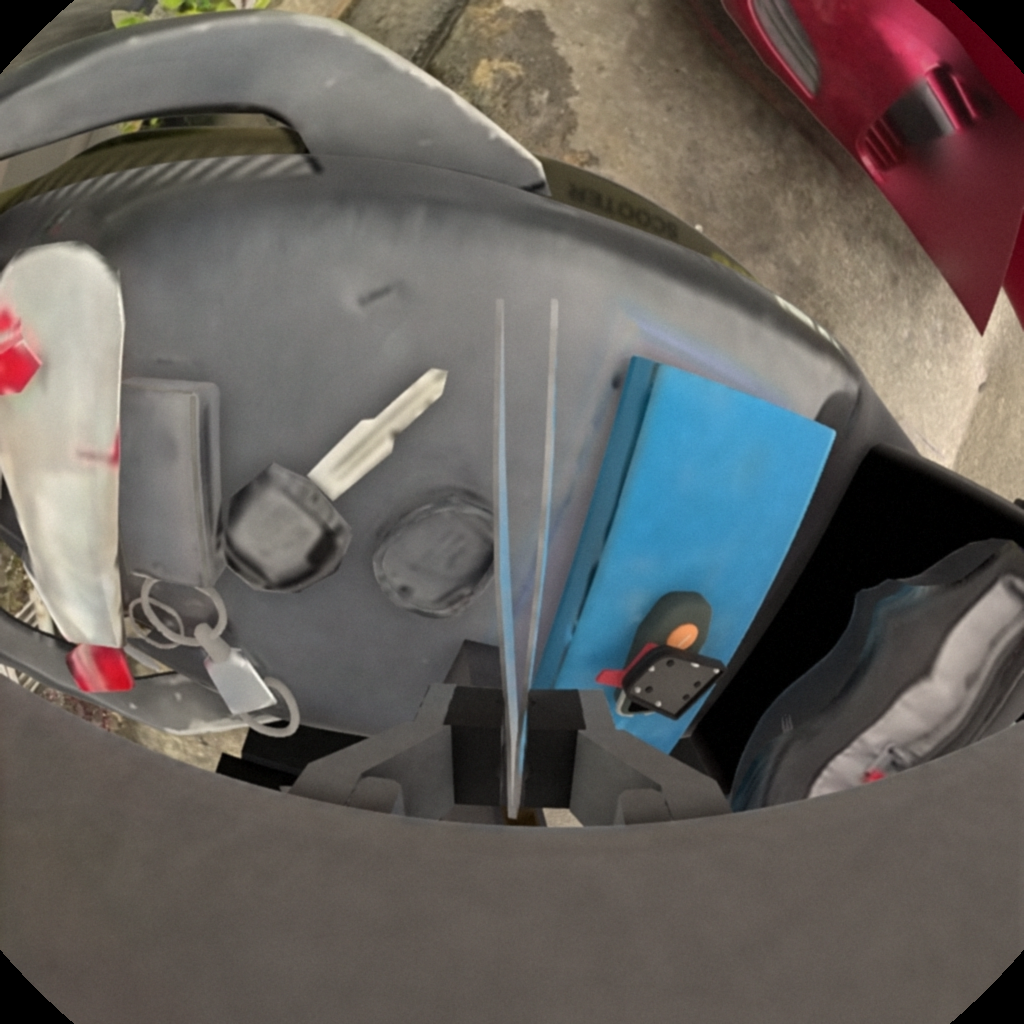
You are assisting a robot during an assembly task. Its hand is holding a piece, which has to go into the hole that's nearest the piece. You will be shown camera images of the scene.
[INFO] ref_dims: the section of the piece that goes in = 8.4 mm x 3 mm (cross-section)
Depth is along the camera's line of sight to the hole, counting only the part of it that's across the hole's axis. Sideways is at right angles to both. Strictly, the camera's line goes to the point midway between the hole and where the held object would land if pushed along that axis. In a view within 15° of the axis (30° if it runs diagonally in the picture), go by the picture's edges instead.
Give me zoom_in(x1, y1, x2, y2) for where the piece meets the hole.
zoom_in(380, 700, 580, 900)
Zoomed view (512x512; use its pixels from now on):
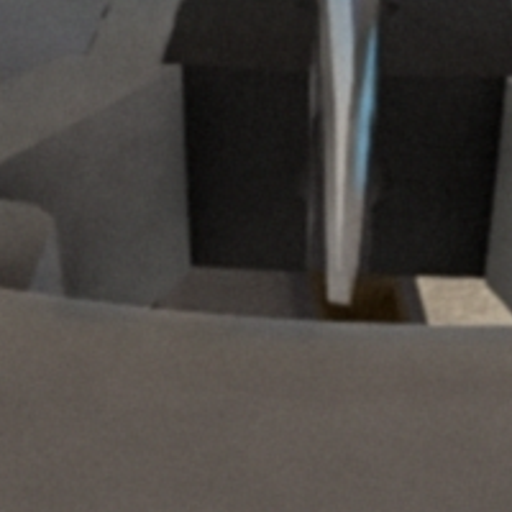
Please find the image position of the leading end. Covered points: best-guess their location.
[343, 283]
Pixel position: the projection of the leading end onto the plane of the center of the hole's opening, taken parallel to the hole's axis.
[302, 328]
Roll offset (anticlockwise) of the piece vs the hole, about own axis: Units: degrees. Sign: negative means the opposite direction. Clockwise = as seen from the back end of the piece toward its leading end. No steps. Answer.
-21
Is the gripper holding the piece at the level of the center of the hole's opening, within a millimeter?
No
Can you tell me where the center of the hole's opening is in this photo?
[369, 341]
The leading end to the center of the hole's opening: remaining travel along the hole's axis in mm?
10 mm
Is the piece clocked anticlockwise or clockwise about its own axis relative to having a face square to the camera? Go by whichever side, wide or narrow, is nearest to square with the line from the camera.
Clockwise
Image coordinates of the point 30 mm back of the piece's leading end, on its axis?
[350, 70]
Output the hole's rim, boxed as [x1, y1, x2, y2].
[319, 283, 421, 399]
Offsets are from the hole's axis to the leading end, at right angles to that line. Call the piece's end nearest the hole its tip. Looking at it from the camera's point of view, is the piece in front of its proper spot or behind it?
front
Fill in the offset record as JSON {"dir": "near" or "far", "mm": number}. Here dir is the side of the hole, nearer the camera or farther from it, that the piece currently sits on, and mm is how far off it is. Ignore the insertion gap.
{"dir": "near", "mm": 4}
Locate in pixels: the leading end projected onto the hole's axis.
[413, 296]
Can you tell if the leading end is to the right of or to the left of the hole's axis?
Left
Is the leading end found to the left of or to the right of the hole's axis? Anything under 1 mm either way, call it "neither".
Left
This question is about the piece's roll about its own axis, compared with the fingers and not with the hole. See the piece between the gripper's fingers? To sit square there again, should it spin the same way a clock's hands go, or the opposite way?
It should spin the opposite way to a clock's hands, by 7°.
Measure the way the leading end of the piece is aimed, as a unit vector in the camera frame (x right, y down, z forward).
[-0.01, 0.95, 0.31]
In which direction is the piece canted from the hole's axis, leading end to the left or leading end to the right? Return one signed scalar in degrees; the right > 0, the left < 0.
20
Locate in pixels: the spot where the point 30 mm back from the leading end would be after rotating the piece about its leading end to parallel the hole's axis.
[496, 100]
